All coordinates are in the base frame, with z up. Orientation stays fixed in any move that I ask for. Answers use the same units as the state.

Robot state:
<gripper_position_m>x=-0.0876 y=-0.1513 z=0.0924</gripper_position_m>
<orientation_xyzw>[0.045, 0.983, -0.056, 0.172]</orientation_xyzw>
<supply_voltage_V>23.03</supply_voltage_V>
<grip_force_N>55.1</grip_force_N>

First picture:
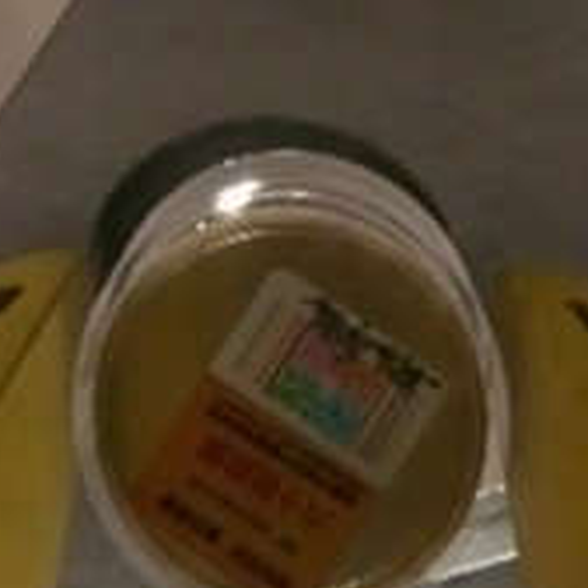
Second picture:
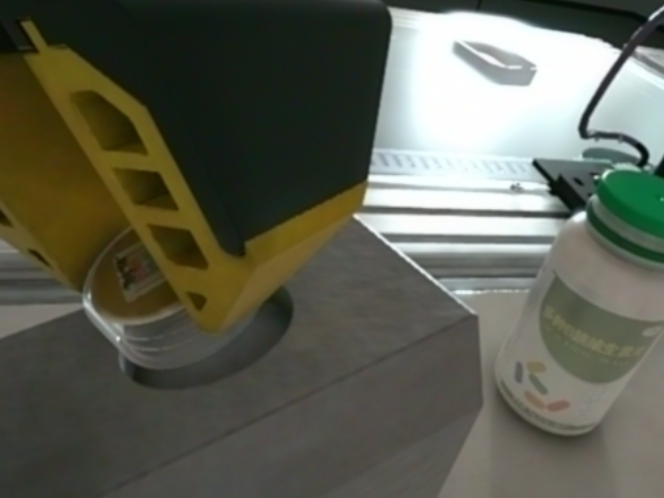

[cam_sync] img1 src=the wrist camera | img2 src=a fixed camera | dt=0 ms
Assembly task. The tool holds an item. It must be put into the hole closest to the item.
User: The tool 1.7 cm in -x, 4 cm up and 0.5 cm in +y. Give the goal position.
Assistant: x=-0.1046 y=-0.1463 z=0.1324

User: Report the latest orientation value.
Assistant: [0.045, 0.983, -0.056, 0.172]
